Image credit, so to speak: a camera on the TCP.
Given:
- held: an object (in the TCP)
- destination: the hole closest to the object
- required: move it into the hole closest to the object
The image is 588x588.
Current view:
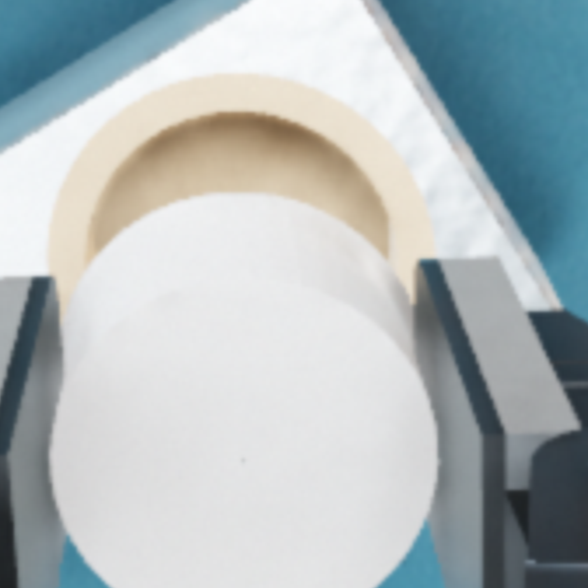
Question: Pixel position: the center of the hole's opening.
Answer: (240, 265)
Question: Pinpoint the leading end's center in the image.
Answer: (241, 372)
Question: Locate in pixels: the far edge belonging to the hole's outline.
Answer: (237, 413)
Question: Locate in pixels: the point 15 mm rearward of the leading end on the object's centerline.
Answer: (243, 442)
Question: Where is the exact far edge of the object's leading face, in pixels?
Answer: (238, 544)
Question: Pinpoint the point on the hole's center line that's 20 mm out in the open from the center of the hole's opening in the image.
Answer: (239, 330)
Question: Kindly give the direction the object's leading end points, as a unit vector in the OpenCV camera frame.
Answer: [0.01, -0.24, 0.97]
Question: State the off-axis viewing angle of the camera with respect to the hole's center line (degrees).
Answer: 18 degrees
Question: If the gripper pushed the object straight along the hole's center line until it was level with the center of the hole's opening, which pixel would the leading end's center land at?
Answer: (244, 248)
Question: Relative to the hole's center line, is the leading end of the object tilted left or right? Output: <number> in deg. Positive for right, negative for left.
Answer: -1
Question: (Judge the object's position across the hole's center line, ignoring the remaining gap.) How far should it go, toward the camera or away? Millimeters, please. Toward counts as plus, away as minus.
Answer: -1.9 mm
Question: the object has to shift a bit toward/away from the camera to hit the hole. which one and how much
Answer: away, 1.9 mm
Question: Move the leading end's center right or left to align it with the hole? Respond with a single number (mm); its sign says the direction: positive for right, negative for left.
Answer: -0.3
